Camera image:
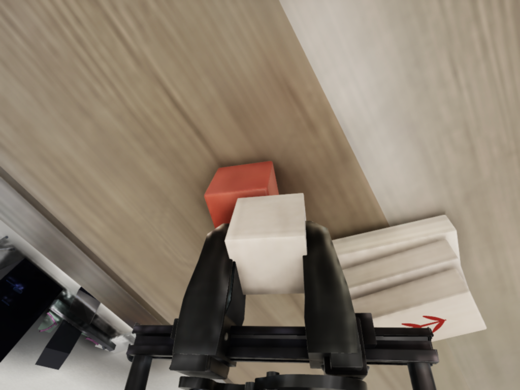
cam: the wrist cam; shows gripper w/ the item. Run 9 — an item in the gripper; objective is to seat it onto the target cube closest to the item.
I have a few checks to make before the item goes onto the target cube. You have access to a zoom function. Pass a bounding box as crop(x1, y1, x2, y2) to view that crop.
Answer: crop(120, 90, 390, 360)
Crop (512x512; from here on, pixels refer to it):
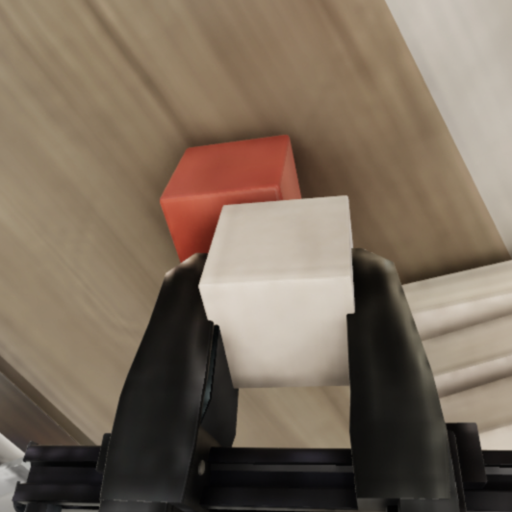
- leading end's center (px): (292, 250)
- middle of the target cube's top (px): (230, 243)
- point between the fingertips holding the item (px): (291, 272)
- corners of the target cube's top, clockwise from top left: (156, 199), (279, 185), (300, 284), (189, 293)
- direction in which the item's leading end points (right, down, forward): [0.10, -0.52, 0.85]
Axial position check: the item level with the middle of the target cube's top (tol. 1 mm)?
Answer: yes
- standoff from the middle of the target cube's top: 0.6 mm
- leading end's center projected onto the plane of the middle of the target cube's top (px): (292, 248)
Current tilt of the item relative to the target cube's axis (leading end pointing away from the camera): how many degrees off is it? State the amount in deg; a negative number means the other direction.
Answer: 0
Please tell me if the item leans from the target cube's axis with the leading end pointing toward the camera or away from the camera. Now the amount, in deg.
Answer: 0 deg
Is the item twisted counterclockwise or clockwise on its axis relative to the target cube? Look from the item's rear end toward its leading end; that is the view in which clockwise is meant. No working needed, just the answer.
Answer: clockwise
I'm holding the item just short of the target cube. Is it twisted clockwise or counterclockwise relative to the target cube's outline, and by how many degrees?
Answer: Clockwise, 3 degrees.
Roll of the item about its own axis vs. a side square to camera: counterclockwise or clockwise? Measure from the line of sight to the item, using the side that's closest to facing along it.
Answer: counterclockwise
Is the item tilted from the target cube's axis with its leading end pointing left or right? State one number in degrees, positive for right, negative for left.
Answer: -1
